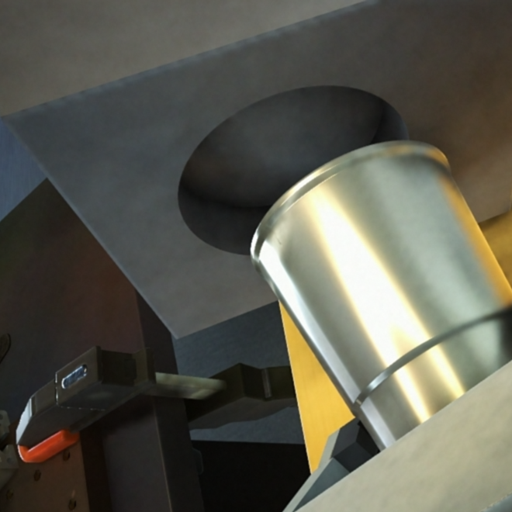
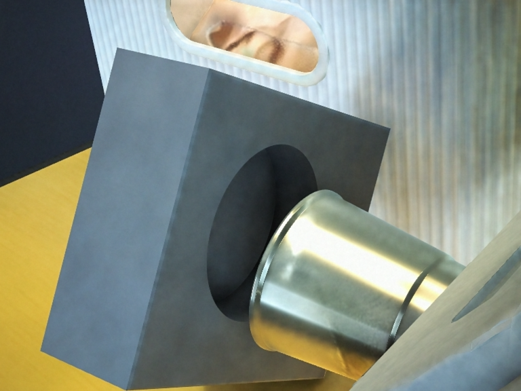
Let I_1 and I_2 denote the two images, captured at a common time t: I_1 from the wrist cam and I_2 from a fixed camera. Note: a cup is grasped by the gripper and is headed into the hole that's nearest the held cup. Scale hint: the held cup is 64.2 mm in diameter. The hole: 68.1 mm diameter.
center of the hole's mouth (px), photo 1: (300, 180)
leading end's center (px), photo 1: (353, 216)
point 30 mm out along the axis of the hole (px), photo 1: (336, 261)
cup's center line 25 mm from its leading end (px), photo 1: (392, 284)
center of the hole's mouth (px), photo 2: (265, 233)
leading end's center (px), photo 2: (298, 269)
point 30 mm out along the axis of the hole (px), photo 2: (332, 255)
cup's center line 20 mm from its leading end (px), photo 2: (343, 289)
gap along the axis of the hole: 11.1 mm
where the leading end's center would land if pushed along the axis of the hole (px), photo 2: (274, 261)
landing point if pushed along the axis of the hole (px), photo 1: (340, 189)
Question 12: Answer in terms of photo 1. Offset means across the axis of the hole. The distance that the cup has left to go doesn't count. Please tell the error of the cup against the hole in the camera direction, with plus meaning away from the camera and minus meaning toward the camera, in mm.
+11.3 mm
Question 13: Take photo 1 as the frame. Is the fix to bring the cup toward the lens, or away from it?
Toward the lens, 11.3 mm.
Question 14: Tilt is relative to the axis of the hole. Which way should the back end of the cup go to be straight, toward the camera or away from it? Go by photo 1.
Toward the camera, by 6°.
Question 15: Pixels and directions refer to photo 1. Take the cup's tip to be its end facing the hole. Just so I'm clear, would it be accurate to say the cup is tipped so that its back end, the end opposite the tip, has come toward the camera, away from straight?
No
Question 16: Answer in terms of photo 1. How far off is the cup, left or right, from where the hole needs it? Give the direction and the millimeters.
9.6 mm right
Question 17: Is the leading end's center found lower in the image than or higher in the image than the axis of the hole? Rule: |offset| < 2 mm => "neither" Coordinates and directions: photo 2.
lower
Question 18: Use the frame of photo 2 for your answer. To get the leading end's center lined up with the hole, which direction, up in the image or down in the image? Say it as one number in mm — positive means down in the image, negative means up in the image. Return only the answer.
-8.9
